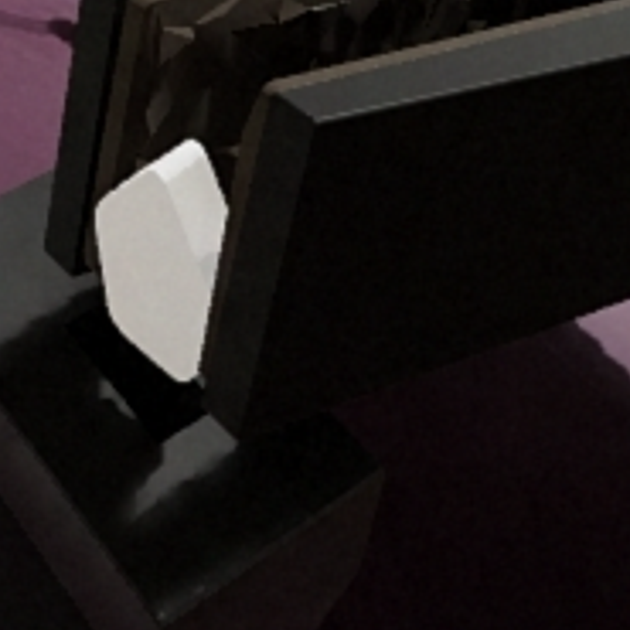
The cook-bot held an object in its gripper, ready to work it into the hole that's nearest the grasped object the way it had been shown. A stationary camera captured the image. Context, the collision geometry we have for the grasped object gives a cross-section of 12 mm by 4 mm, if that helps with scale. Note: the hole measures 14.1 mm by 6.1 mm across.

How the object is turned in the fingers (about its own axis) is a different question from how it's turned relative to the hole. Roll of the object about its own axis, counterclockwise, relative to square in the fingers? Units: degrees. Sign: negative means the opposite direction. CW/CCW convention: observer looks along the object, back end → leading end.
9
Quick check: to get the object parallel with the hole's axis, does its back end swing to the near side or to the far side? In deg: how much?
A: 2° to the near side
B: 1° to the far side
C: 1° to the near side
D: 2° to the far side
A
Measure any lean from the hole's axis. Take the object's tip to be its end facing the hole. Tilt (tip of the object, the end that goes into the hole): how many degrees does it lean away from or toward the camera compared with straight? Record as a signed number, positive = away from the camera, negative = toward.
-2°
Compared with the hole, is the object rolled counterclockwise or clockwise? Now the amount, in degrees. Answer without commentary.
Counterclockwise, 10°
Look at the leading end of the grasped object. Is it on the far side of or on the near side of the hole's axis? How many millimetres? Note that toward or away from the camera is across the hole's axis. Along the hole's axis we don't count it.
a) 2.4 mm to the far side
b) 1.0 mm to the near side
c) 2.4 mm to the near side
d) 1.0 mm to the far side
c
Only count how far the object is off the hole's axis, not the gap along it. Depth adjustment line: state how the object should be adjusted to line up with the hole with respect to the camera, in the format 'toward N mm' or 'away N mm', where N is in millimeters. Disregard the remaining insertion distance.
away 2.4 mm
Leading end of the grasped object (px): (167,342)
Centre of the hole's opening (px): (139,365)
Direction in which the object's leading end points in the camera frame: [0.00, 0.73, 0.68]
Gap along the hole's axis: 6.9 mm
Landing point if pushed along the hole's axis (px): (164,391)
